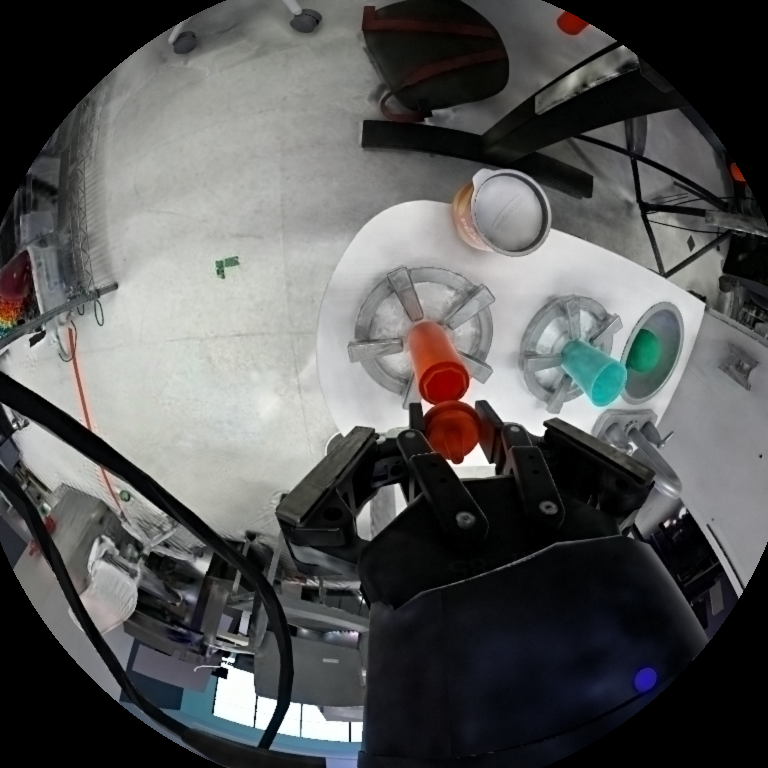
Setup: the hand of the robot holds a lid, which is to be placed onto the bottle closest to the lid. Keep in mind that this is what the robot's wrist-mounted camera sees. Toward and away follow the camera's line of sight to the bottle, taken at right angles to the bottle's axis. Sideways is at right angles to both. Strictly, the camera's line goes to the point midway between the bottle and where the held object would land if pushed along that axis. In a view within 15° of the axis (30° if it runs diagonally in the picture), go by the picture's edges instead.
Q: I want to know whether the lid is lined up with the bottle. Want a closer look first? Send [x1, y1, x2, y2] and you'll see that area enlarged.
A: [380, 310, 580, 510]
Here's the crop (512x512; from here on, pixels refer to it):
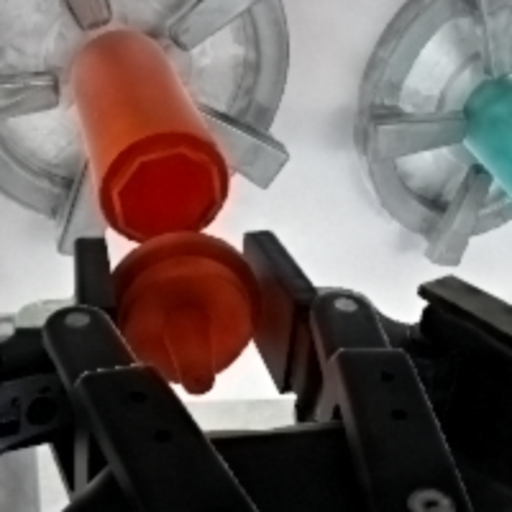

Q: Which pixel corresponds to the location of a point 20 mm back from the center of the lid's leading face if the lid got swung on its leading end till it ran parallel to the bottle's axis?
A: (201,365)

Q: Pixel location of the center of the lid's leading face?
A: (180,303)

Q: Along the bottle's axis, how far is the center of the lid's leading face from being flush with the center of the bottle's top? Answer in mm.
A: 33.4 mm

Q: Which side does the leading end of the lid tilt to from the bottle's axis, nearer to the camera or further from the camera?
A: Further

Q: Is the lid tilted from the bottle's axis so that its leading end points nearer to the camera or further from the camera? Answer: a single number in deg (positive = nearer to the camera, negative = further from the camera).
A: -12.4

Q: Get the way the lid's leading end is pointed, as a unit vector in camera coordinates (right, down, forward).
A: [0.06, -0.32, 0.95]

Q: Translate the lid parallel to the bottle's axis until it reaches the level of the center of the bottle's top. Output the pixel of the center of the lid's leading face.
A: (152,222)

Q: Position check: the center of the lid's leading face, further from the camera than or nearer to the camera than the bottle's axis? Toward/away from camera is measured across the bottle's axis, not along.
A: Further

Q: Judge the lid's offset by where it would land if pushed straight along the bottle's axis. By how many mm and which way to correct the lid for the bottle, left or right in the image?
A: 6.2 mm right

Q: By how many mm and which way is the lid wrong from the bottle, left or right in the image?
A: 6.2 mm left

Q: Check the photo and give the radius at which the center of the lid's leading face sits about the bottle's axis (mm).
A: 8.0 mm
